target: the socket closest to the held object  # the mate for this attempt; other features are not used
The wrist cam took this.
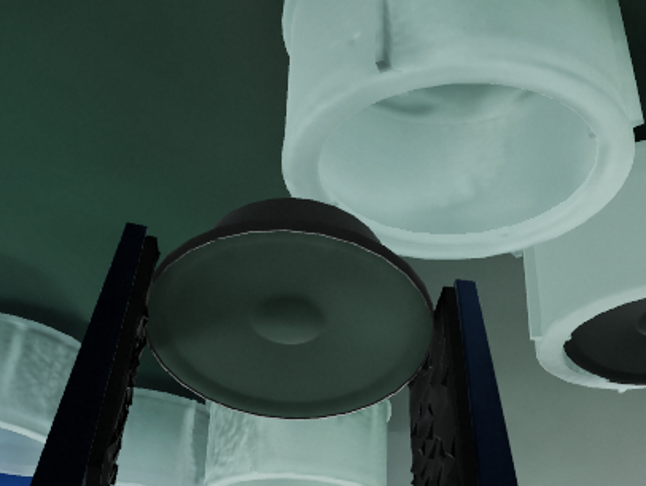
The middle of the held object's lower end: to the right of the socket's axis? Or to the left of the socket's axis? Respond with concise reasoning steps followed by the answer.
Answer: Leading end at [293, 258], socket at [459, 174]
Gap along the axis ≈ 6.0 mm
Pushed straight in, it lands at [295, 231]
Its miss has a component of 163.4 px left
Scale that way ≈ 5.44 px/mm
Offset = 163.4 / 5.44 = 30.0 mm
So: Left
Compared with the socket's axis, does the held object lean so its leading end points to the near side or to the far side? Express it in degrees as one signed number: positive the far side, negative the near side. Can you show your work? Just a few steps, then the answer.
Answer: If it were straight, the held object would be seen about 61° from end-on
It's seen about 45° from end-on
Its back end leans 61 - 45 = 16° to the near side, so its leading end points to the far side
So: 16
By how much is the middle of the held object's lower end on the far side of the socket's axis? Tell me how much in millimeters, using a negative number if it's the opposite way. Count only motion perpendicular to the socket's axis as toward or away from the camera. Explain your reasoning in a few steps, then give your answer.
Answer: Leading end at [293, 258], socket at [459, 174]
Gap along the axis ≈ 6.0 mm
Pushed straight in, it lands at [295, 231]
Its miss has a component of 57.6 px to the far side
Scale that way ≈ 2.9 px/mm
Offset = 57.6 / 2.9 = 19.9 mm
So: 19.9
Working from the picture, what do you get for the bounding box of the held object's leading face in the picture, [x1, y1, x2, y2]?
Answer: [206, 192, 381, 316]
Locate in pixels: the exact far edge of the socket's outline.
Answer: [450, 245]
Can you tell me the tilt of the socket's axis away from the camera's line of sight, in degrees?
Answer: 56
